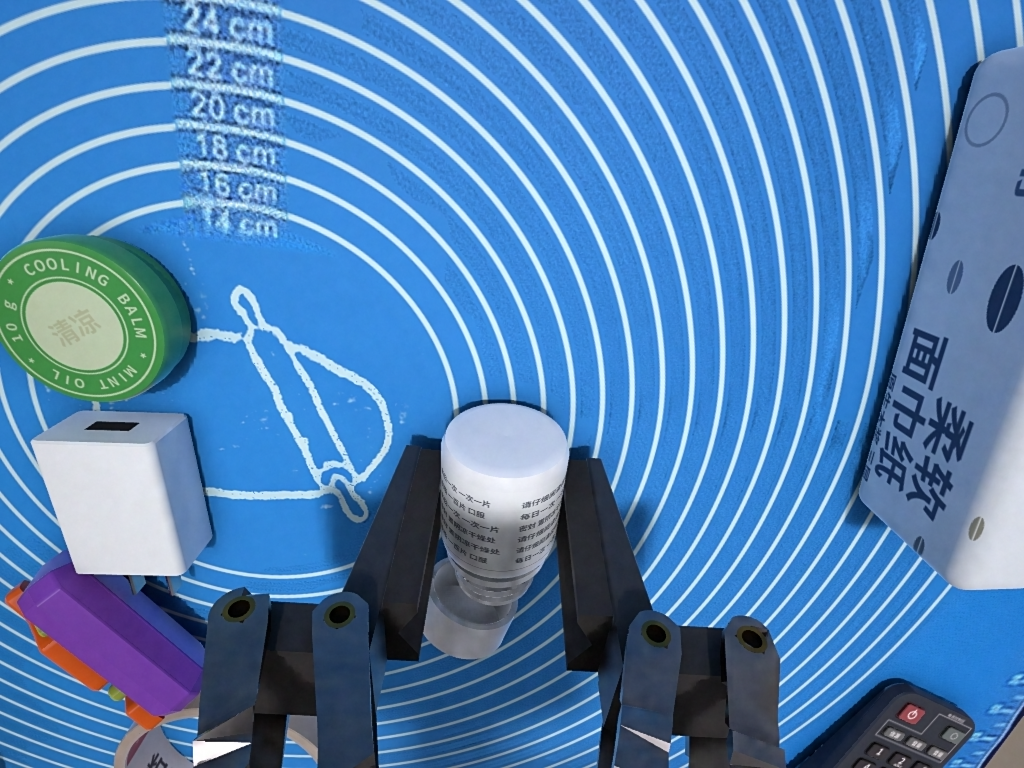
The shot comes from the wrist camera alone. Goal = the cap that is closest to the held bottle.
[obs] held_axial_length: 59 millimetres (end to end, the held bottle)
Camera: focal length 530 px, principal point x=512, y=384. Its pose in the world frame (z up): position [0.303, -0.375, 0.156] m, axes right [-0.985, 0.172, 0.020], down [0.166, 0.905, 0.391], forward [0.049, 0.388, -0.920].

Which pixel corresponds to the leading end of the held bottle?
x=494, y=573

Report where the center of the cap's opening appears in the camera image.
x=473, y=589

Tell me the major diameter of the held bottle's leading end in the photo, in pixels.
74 px

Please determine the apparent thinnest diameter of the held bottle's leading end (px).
62 px

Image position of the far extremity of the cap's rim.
x=485, y=563

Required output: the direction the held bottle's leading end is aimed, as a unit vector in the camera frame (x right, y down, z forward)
[-0.08, 0.85, 0.52]

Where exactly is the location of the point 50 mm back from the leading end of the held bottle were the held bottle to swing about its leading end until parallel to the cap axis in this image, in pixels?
x=547, y=451

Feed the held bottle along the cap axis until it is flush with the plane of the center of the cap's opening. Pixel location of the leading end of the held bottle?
x=487, y=588

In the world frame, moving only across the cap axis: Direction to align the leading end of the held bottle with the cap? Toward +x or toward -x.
+x

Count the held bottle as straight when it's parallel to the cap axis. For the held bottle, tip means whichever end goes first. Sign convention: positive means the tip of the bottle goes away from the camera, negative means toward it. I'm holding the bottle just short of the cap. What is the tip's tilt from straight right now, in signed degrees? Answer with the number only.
12.7

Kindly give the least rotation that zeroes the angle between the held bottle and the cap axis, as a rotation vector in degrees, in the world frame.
[8, -4, -15]

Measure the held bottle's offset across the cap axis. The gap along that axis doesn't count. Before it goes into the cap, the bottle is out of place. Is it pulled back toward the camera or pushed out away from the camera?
Pushed out

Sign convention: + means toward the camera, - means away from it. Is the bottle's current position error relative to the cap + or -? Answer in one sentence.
The error is -.

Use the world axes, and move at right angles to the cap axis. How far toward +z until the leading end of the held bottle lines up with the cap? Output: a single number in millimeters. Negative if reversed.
+2

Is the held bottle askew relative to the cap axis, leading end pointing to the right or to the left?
Right

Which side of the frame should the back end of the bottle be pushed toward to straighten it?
Right

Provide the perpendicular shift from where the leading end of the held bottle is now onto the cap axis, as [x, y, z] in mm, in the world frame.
[4.3, -2.4, 2.0]
